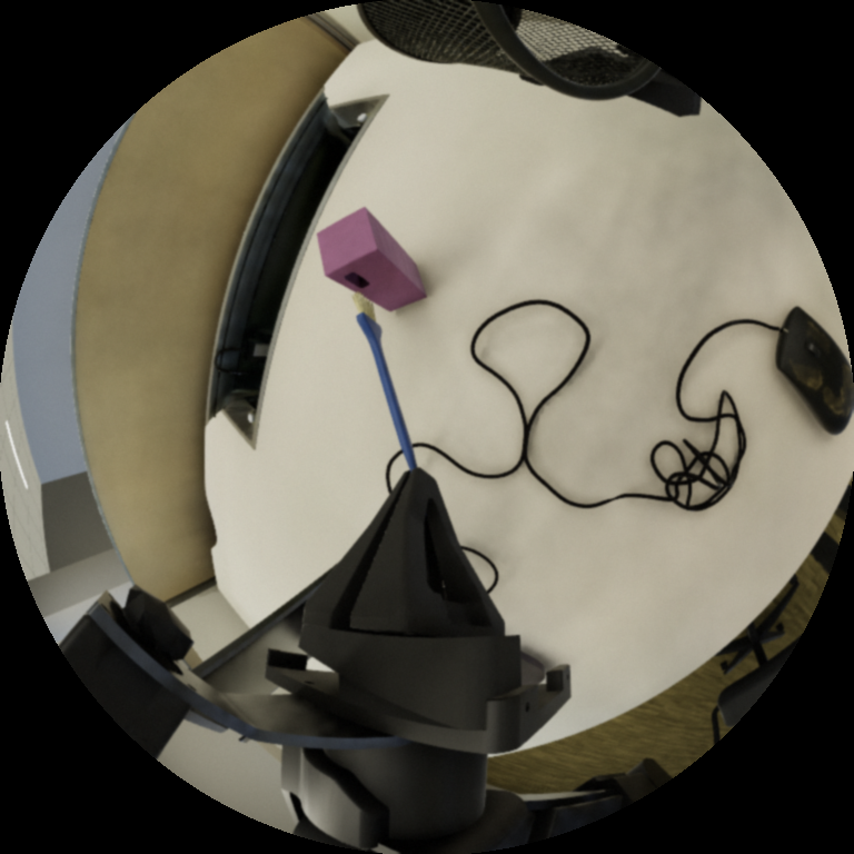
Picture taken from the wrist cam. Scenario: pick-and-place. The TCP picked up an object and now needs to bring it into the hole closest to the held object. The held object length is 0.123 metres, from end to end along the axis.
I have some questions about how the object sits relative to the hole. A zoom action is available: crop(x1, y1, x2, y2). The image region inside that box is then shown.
crop(290, 230, 500, 440)
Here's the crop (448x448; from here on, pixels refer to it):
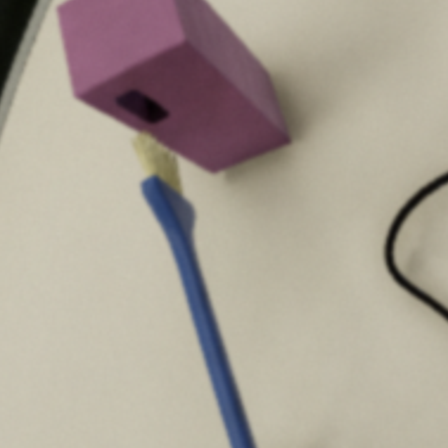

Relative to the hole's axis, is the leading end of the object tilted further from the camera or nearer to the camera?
further

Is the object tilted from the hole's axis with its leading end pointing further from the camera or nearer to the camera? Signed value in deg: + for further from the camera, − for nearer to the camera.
14

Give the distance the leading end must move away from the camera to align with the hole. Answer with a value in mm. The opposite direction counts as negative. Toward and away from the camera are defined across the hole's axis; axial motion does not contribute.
2.8

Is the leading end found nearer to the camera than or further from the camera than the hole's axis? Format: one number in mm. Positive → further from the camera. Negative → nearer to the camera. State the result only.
-2.8

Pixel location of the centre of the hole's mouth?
(143, 107)

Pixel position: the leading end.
(154, 146)

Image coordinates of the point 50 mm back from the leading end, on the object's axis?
(200, 306)

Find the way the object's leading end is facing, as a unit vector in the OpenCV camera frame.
[-0.31, -0.93, 0.19]

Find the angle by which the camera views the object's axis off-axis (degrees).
52°

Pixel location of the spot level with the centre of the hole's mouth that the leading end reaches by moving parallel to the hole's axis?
(142, 103)

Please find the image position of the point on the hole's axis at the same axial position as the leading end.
(154, 150)

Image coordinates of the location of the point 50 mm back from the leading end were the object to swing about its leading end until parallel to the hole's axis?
(200, 320)
